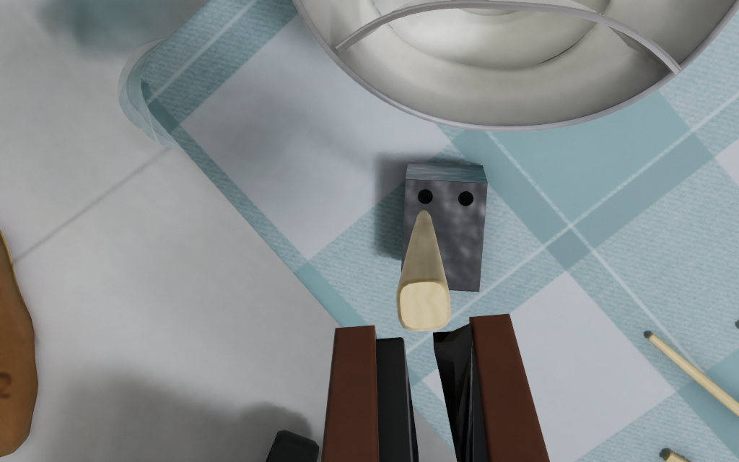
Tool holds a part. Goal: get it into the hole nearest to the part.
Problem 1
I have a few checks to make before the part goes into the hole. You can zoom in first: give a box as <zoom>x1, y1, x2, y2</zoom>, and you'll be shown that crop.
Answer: <zoom>370, 170, 470, 270</zoom>
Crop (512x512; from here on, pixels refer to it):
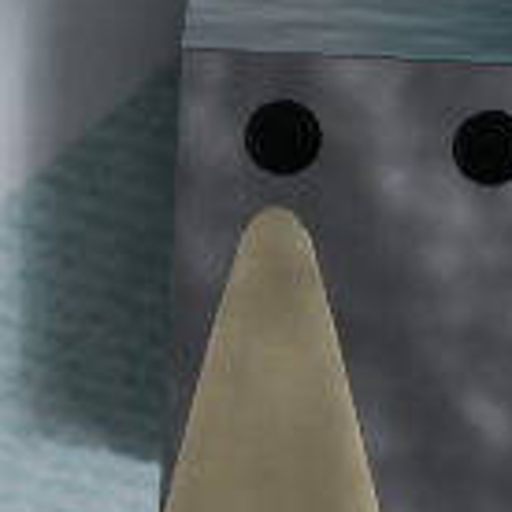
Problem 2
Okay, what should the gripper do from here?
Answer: Swing the part's rear end 12.5° down in the image, pivoting on its leading end. Move the part 1.5 mm up in the image. Then guide it straight in.
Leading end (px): [275, 231]
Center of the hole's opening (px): [283, 137]
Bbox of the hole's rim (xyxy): [243, 99, 322, 175]
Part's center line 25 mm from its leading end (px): [275, 248]
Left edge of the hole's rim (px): [243, 137]
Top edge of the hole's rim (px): [283, 99]
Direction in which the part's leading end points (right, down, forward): [0.07, -0.06, 1.00]
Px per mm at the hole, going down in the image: 13.3
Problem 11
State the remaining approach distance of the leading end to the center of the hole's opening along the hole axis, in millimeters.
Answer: Can't tell exactly from nearly end-on: about 14 to 45 mm. A side view would settle it.
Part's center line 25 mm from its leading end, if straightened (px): [270, 333]
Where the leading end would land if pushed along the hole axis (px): [278, 158]
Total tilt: 12.5°
